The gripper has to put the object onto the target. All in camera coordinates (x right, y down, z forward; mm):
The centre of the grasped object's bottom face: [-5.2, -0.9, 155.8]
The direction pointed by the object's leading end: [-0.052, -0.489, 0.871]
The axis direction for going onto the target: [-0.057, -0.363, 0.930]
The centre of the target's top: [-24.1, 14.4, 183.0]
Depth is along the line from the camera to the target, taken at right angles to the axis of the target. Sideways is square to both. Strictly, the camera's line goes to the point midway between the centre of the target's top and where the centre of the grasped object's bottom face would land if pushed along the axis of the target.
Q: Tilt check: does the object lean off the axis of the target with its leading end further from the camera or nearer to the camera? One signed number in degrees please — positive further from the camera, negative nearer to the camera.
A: -8
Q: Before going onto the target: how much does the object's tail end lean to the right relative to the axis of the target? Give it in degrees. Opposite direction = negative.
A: 0
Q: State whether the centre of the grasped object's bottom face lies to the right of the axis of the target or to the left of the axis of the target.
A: Right
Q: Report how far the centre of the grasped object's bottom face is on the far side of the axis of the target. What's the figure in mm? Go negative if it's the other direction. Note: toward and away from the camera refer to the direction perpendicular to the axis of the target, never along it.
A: -25.5
